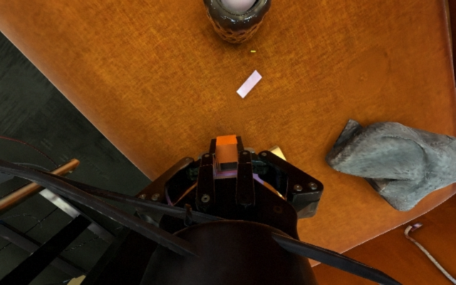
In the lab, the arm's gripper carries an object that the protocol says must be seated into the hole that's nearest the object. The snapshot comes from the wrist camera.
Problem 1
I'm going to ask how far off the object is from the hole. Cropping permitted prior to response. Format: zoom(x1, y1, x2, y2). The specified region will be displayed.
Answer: zoom(180, 100, 280, 200)
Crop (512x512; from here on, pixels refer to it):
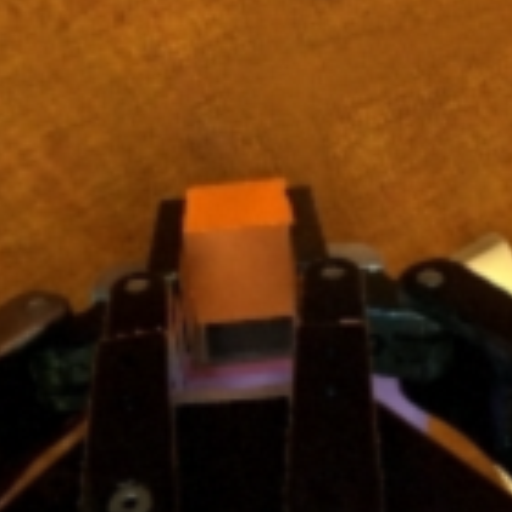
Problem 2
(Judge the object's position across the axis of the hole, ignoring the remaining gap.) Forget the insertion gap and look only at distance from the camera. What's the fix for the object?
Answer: Move it away from the camera.
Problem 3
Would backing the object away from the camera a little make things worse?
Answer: No
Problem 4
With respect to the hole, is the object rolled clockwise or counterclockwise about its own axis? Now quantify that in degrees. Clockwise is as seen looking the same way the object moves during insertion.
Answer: Clockwise, 1 degree
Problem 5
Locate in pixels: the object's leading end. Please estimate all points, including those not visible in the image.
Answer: [247, 292]
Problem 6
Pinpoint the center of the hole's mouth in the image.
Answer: [253, 329]
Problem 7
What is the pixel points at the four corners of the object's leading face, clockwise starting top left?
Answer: [199, 272], [291, 262], [301, 315], [196, 325]
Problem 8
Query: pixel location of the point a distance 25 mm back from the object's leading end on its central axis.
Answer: [237, 204]
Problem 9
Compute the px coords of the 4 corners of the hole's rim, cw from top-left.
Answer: [201, 309], [300, 299], [312, 351], [199, 363]
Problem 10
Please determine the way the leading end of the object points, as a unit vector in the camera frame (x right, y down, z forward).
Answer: [0.10, 0.89, 0.44]
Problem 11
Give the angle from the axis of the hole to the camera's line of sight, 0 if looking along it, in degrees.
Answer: 60 degrees
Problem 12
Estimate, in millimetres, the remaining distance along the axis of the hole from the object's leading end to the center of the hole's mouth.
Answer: 13.3 mm
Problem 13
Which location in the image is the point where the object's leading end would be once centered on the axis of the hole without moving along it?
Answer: [248, 285]
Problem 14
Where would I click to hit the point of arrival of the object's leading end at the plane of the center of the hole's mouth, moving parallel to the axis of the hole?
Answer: [251, 337]
